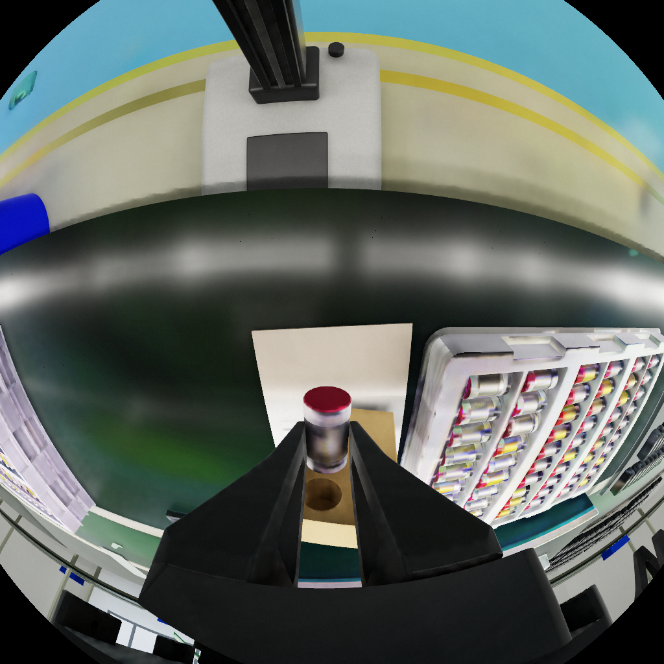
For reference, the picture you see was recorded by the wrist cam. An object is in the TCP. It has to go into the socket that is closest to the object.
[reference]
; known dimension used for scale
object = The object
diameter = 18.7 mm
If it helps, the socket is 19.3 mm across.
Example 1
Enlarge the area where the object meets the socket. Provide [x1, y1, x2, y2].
[230, 370, 430, 570]
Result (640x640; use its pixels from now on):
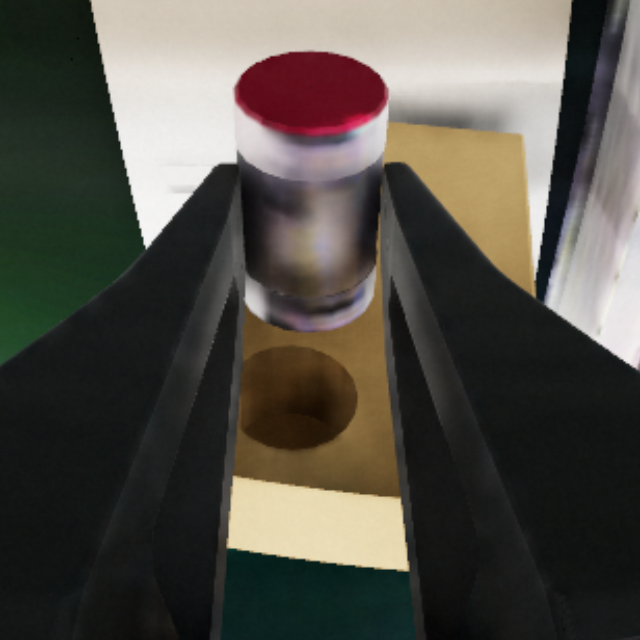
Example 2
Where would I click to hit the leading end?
(307, 287)
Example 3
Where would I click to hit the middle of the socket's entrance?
(291, 395)
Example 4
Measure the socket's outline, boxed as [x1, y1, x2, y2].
[225, 345, 357, 449]
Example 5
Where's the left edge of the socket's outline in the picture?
(225, 391)
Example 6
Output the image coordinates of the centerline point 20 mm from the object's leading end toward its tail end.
(309, 177)
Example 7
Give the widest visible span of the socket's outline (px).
132
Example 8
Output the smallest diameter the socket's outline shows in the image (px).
104
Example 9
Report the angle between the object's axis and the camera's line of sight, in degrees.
45
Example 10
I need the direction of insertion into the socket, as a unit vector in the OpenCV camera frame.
[-0.05, 0.92, 0.40]
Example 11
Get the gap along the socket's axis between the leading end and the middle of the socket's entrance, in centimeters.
1.72
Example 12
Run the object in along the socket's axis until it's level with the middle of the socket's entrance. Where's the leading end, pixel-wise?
(303, 356)
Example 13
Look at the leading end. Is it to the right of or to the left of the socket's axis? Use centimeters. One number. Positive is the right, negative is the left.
0.15
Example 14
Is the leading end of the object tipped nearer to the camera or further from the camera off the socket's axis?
nearer
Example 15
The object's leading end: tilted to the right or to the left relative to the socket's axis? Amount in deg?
1° right
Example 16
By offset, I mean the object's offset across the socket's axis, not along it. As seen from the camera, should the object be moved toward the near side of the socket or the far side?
near
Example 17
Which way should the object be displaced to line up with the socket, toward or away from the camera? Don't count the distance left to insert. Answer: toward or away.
toward
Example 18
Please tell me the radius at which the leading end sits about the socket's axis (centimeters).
0.77
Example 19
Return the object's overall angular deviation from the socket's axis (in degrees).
5
